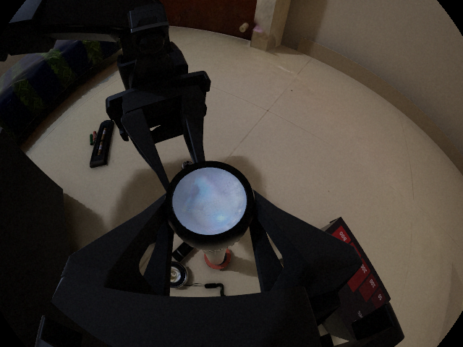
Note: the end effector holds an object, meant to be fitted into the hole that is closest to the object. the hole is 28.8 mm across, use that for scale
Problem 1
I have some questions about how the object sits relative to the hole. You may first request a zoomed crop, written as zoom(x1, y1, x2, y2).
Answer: zoom(170, 210, 270, 310)
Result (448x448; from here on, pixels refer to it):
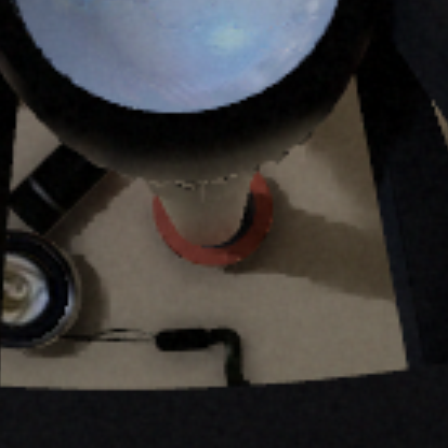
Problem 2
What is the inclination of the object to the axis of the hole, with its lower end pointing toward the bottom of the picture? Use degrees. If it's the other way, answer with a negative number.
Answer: 1
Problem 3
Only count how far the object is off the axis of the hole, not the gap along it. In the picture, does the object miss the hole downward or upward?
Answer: It misses downward in the picture.
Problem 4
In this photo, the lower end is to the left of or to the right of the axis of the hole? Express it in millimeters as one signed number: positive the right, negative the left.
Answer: -2
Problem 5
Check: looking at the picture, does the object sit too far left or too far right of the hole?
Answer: Too far left
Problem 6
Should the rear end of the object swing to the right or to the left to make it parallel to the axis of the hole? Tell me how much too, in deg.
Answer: Right, 1 degree
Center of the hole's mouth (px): [213, 207]
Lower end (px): [206, 212]
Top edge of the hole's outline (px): [213, 172]
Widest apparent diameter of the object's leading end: 72 px
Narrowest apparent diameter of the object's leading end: 68 px
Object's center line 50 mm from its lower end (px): [204, 195]
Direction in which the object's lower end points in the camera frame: [-0.06, 0.54, 0.84]
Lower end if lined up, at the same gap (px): [213, 207]
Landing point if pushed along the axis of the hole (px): [206, 212]
